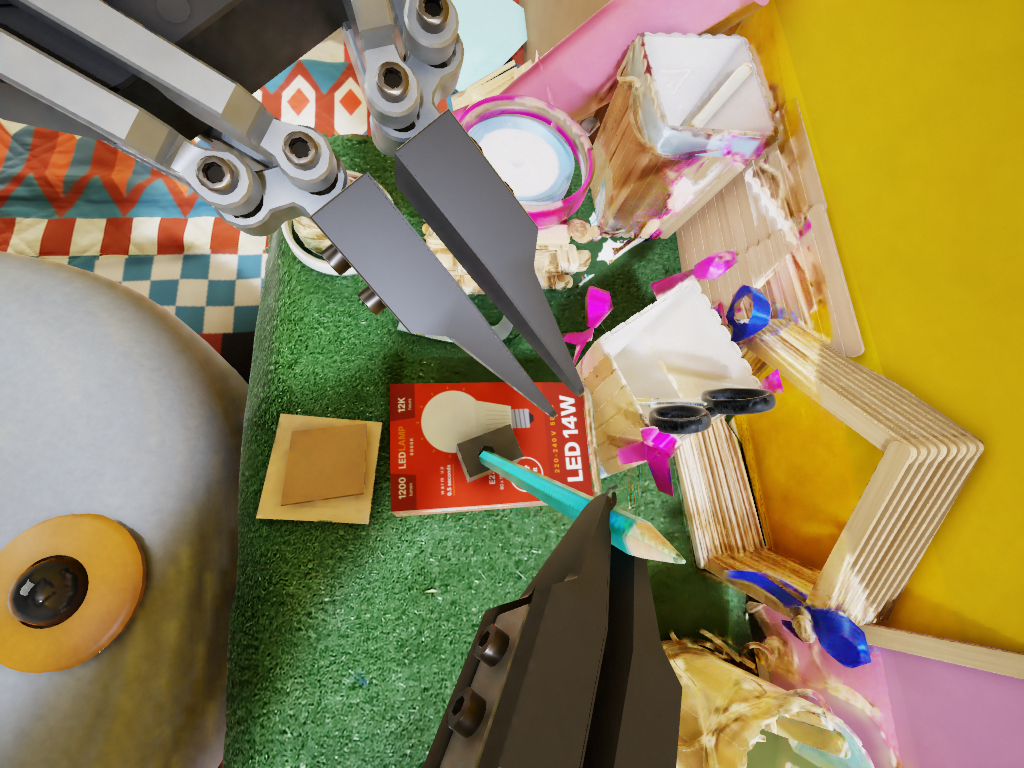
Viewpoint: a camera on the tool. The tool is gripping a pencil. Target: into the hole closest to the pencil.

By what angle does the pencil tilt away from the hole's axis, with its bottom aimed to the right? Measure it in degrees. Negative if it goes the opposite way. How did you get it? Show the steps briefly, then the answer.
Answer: Bottom at (485, 457)
50 mm back along its center line: (508, 469)
If it were straight, that would be at (494, 441)
The difference has a component of 15.1 px to the right
At about 2.36 px/mm, that's 15.1 / 2.36 = 6.4 mm
Its top leans asin(6.4 / 50) = 7° that way, so its bottom points to the left
Answer: -7
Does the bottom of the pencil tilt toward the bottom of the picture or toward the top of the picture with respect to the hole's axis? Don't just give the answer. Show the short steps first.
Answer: Bottom at (485, 457)
50 mm back along its center line: (508, 469)
If it were straight, that would be at (494, 441)
The difference has a component of 27.2 px toward the bottom of the picture
At about 2.37 px/mm, that's 27.2 / 2.37 = 11.5 mm
Its top leans asin(11.5 / 50) = 13° that way, so its bottom points toward the top of the picture
Answer: up
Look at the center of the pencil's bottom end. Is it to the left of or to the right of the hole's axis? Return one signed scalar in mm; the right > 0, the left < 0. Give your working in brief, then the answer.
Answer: Bottom at (485, 457), hole at (486, 453)
Gap along the axis ≈ 2.6 mm
Pushed straight in, it lands at (485, 458)
Its miss has a component of 1.3 px to the left
Scale that way ≈ 1.89 px/mm
Offset = 1.3 / 1.89 = 0.7 mm
Answer: -0.7
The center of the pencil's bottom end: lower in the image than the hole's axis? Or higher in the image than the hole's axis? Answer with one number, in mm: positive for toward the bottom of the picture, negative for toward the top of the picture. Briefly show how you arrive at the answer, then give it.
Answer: Bottom at (485, 457), hole at (486, 453)
Gap along the axis ≈ 2.6 mm
Pushed straight in, it lands at (485, 458)
Its miss has a component of 4.2 px toward the bottom of the picture
Scale that way ≈ 1.9 px/mm
Offset = 4.2 / 1.9 = 2.2 mm
Answer: 2.2
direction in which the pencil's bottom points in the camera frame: [-0.24, 0.05, 0.97]
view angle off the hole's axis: 9°
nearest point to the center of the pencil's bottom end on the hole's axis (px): (487, 453)
